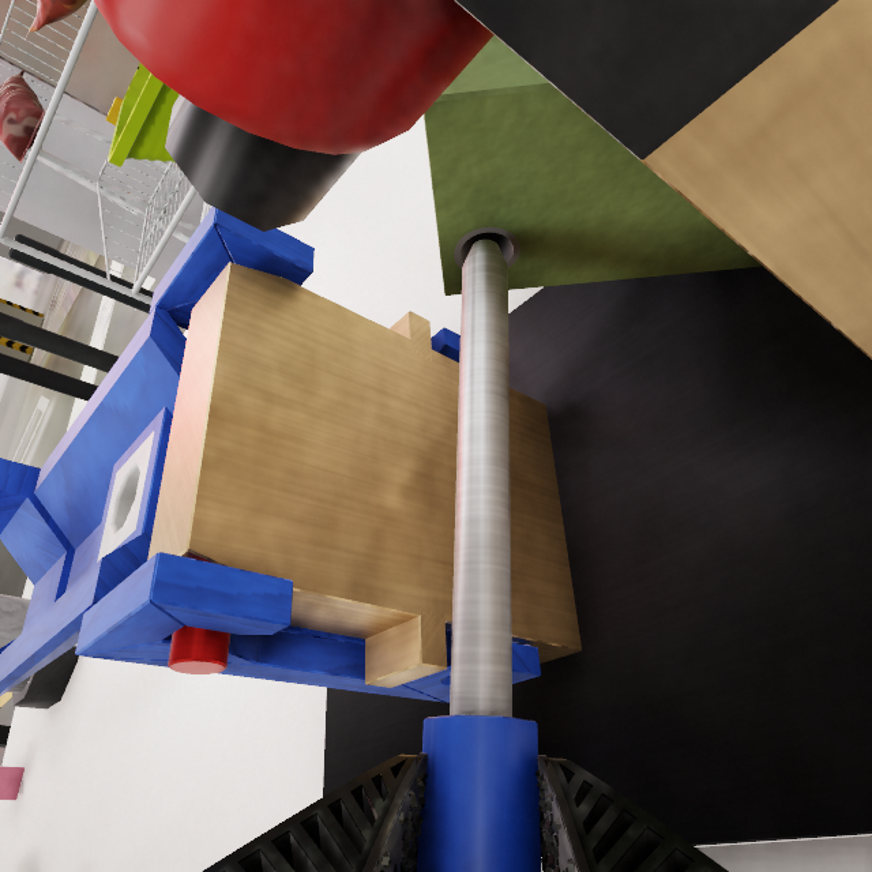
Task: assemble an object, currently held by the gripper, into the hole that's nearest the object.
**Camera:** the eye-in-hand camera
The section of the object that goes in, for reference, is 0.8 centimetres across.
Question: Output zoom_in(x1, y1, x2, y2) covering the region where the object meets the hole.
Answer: zoom_in(380, 190, 590, 400)
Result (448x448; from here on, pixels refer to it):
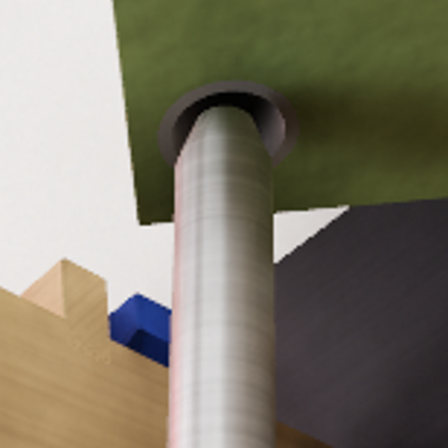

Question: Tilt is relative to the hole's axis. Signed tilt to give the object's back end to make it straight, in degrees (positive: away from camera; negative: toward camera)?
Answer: -3°

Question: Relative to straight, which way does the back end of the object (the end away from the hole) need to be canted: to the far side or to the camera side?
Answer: Camera side

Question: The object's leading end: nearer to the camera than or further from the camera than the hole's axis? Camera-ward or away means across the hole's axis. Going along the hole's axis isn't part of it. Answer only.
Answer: nearer

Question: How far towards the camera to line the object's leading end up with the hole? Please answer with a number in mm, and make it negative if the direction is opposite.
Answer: -4
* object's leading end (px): (224, 124)
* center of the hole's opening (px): (228, 134)
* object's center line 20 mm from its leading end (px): (222, 318)
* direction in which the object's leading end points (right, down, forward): [0.04, -0.88, 0.47]
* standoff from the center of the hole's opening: 3 mm
